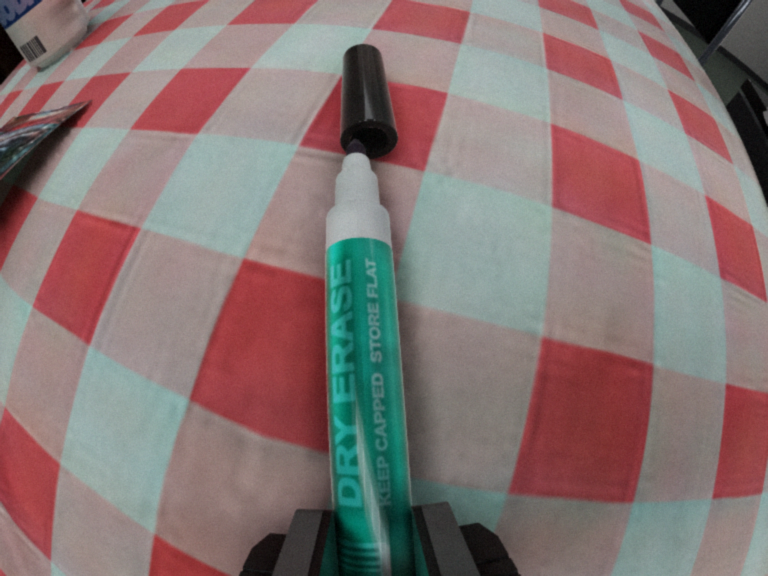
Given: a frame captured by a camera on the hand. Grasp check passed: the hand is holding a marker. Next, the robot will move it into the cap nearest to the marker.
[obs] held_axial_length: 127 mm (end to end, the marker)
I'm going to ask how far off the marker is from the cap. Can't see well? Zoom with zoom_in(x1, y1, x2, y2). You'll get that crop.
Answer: zoom_in(290, 100, 410, 220)
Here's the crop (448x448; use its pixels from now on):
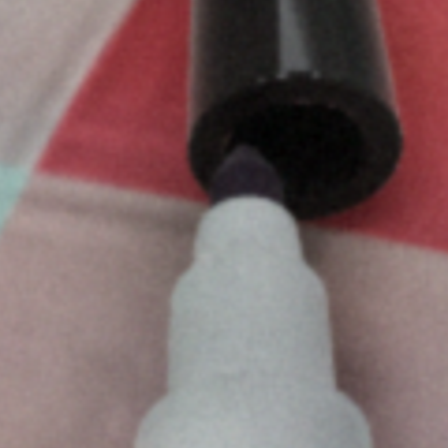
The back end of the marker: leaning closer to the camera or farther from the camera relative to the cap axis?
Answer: closer
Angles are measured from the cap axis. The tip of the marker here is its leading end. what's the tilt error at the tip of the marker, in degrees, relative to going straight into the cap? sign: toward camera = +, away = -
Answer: -3°
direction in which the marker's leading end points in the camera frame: [-0.06, -0.92, 0.38]
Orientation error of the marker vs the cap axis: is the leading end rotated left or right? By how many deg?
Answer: right, 1°
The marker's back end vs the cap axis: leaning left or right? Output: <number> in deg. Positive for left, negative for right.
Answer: 1
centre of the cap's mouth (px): (295, 154)
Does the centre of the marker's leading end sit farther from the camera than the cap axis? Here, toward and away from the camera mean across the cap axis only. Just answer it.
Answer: no
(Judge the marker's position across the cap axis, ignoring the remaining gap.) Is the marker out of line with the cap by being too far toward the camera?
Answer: Yes
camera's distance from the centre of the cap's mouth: 10.2 cm
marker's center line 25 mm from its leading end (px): (252, 421)
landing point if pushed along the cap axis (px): (244, 141)
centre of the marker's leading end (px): (245, 149)
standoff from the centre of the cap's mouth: 1 mm
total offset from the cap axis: 4 mm
